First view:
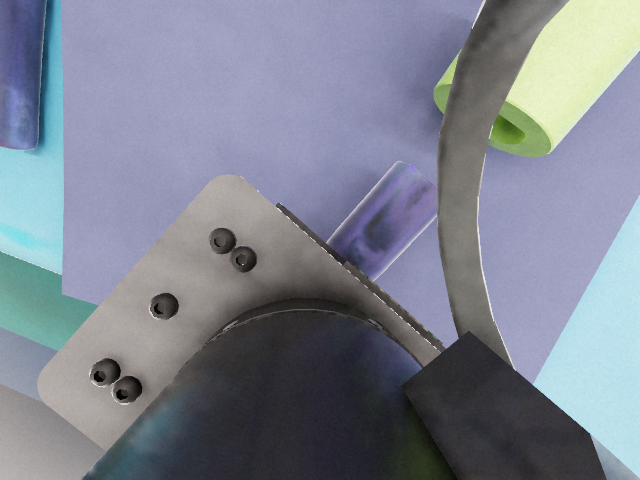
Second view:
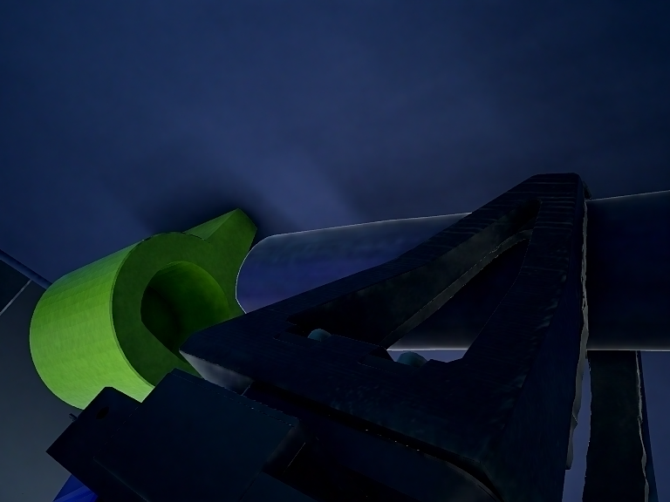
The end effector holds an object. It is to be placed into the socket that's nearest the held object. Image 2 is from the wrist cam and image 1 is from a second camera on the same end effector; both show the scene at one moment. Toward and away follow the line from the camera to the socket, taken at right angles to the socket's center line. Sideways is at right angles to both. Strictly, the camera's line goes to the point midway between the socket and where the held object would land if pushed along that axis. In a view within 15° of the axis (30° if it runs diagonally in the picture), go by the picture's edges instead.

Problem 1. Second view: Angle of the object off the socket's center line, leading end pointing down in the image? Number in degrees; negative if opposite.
-9

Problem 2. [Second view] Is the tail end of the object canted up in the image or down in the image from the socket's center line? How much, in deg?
down, 9°

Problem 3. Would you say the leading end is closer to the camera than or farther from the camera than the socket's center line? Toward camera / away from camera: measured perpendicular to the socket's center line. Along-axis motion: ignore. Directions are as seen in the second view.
farther
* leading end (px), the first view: (422,182)
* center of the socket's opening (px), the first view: (486,122)
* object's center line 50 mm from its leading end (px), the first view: (355,255)
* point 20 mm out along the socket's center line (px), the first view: (455,162)
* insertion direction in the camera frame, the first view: [0.53, -0.80, -0.29]
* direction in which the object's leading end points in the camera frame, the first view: [0.65, -0.74, -0.19]
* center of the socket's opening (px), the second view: (187,312)
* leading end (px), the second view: (276,291)
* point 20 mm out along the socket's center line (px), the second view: (225,301)
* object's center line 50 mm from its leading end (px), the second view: (412,284)
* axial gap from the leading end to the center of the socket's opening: 34.6 mm
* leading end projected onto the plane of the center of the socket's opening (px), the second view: (208,310)
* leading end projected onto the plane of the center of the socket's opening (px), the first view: (470,117)

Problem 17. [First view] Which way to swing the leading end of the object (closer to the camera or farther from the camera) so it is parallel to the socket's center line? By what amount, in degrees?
closer, 7°

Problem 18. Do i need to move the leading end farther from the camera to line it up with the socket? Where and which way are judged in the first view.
no

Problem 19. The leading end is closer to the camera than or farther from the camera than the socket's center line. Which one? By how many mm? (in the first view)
farther, 4.6 mm

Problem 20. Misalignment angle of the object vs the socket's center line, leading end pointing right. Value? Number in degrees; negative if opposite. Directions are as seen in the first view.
6
